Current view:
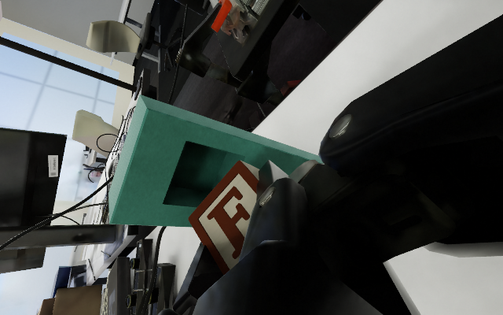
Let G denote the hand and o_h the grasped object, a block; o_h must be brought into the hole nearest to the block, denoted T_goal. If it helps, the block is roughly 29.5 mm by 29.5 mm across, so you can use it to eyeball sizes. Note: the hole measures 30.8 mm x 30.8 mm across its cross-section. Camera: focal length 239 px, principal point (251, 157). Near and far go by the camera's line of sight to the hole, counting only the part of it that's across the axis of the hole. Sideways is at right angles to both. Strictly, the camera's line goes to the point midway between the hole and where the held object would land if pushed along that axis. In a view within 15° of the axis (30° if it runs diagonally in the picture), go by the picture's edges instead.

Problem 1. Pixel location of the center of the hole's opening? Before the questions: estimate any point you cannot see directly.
(206, 179)
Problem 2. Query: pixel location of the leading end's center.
(234, 194)
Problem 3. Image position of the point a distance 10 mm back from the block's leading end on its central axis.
(248, 212)
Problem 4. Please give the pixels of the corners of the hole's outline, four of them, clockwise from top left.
(186, 140), (245, 156), (222, 209), (162, 204)
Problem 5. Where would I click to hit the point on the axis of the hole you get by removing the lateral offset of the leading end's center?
(221, 201)
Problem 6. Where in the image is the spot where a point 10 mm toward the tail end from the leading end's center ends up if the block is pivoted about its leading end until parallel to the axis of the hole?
(245, 208)
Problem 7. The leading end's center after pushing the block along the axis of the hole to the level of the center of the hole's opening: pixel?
(217, 173)
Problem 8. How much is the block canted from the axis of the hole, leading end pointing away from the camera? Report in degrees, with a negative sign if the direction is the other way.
-20.4
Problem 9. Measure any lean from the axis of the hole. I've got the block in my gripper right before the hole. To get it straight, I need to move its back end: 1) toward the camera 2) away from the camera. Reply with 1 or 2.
1
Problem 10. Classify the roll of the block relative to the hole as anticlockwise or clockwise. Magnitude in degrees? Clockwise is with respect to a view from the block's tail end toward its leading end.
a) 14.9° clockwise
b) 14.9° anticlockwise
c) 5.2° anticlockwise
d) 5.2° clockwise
a
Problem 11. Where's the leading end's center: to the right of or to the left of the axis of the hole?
right
